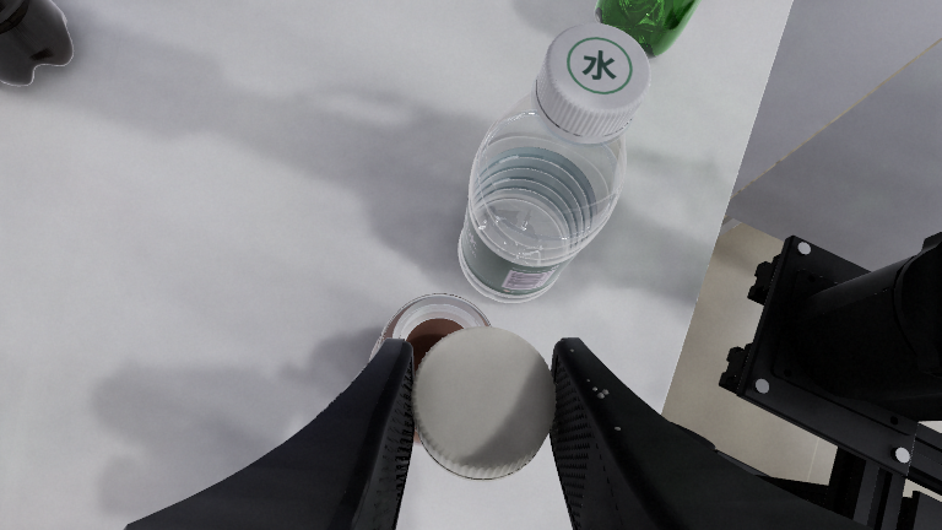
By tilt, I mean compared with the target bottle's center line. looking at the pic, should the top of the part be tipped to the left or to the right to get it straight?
right
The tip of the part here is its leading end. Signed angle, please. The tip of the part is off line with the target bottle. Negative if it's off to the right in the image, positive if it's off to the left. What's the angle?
-3.6°
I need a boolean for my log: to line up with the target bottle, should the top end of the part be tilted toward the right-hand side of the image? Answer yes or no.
yes
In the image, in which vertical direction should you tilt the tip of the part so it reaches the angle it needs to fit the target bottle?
Up
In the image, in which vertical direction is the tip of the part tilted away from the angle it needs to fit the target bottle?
Down
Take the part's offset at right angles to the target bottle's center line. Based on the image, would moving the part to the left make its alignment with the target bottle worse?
No
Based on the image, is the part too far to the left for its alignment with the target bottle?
No
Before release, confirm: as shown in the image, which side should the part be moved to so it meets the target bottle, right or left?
Left
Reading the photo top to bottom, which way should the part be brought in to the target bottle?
Toward the top
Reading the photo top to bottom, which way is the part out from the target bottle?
Toward the bottom
